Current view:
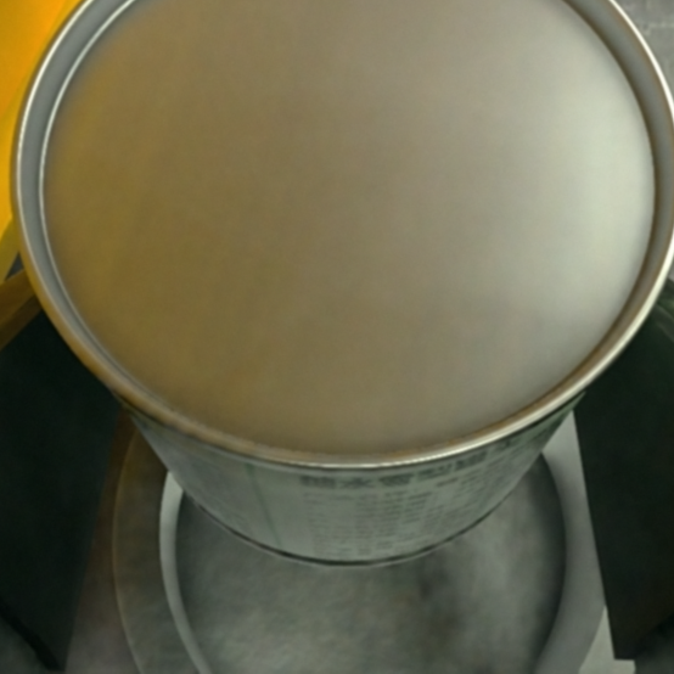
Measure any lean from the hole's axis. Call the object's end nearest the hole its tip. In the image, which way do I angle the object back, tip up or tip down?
Tip up
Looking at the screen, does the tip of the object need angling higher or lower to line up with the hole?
Higher
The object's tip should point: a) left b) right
a
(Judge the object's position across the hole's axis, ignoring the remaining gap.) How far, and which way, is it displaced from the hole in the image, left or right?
7 mm left
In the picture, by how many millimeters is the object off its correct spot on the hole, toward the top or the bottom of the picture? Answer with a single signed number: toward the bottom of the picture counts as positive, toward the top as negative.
-25 mm
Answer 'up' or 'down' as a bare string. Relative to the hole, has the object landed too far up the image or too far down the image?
up
